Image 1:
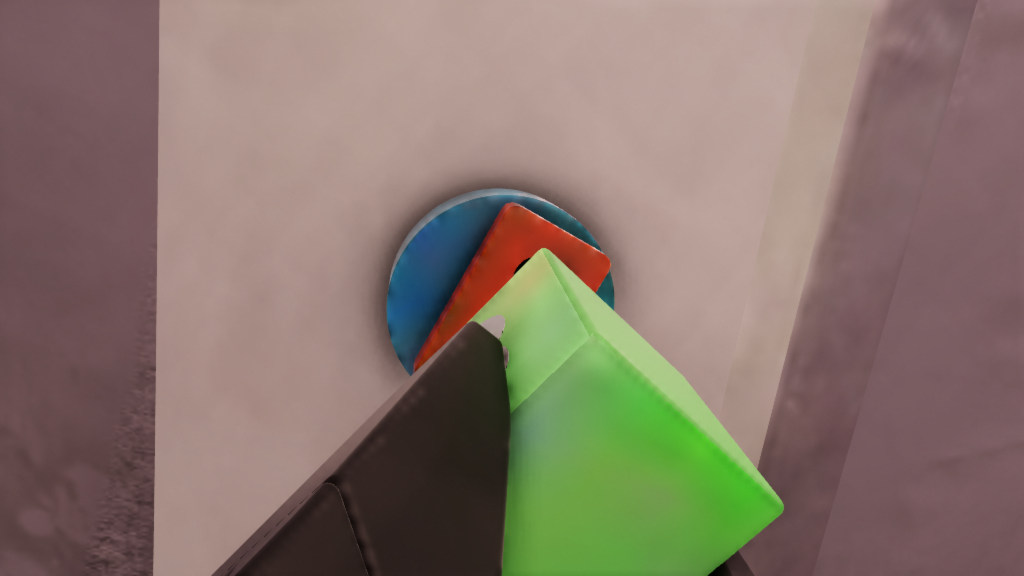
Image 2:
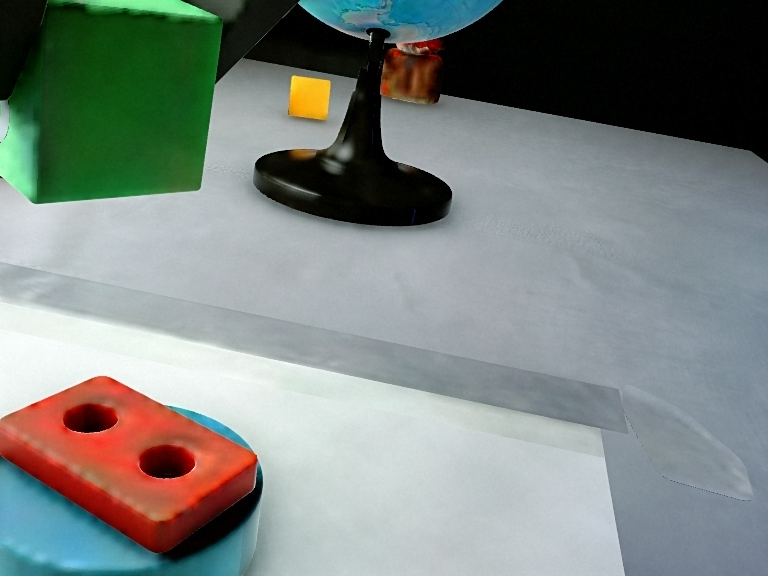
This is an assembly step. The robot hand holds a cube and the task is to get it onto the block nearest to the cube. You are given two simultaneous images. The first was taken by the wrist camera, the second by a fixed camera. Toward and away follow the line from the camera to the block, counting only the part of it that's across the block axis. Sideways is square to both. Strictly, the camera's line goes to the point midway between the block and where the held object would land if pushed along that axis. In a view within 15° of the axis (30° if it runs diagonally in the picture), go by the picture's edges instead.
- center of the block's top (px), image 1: (512, 320)
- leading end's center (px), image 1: (542, 385)
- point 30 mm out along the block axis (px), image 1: (540, 375)
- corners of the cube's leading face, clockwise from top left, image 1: (542, 243), (685, 377), (542, 508), (393, 394)
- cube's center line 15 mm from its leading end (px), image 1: (563, 451)
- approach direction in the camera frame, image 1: [-0.15, -0.26, 0.95]
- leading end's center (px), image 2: (81, 167)
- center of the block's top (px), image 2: (128, 437)
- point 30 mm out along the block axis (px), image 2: (134, 290)
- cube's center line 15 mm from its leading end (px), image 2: (87, 71)
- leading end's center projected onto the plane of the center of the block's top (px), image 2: (77, 443)
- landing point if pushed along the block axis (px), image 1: (493, 285)
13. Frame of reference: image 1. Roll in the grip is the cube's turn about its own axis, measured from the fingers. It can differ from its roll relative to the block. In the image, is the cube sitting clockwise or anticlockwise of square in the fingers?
clockwise
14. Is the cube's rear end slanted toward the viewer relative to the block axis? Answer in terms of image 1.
no
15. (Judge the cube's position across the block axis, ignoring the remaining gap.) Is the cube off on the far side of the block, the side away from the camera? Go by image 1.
No
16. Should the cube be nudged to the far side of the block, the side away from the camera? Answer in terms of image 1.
Yes
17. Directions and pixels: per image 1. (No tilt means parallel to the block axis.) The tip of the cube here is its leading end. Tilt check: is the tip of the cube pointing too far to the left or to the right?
right
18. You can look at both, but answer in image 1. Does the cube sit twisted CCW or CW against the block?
It sits twisted 13.2° CW.
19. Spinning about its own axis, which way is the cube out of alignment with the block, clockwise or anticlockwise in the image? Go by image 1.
It's out clockwise.
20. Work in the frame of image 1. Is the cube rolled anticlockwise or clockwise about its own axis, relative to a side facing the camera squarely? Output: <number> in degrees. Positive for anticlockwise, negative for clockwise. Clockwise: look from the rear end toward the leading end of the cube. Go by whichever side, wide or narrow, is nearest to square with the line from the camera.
29.0
